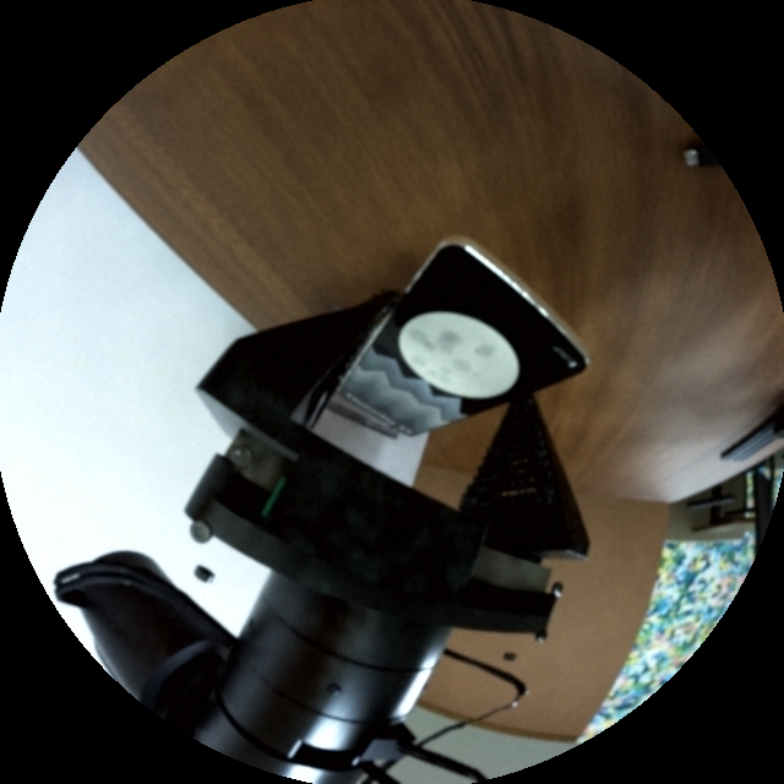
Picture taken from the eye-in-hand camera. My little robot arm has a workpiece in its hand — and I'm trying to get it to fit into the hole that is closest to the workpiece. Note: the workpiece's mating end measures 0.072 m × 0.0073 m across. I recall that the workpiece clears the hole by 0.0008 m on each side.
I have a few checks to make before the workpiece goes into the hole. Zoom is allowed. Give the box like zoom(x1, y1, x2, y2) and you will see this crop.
zoom(310, 230, 630, 550)
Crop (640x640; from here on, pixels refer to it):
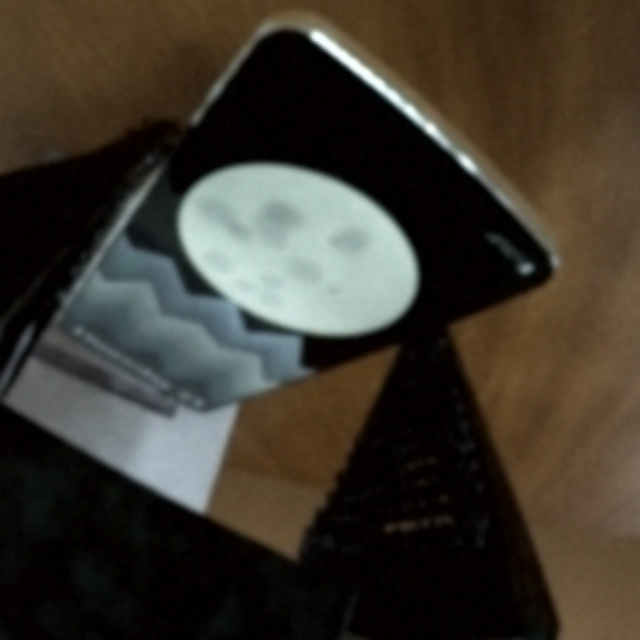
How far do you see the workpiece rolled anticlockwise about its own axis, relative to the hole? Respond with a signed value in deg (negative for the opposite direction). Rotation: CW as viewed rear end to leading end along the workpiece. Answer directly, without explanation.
-6.4
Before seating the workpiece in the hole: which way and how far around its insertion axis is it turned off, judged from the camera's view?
clockwise 6.4°
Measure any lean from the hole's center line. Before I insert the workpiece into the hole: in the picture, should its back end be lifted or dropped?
Dropped
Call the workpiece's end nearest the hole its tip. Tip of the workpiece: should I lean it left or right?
Right.
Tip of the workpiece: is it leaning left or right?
Left.
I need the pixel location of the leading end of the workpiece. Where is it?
(131, 366)
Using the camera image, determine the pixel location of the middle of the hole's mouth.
(106, 380)
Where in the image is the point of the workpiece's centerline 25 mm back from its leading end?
(152, 351)
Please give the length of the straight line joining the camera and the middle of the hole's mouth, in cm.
25.4 cm
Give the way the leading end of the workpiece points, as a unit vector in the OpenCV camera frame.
[-0.37, 0.29, 0.88]
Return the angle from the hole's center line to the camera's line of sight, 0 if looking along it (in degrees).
17.1°
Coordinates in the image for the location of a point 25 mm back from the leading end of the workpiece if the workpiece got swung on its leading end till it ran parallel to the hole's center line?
(150, 353)
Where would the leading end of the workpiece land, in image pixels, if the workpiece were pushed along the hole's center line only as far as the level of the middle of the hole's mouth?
(111, 378)
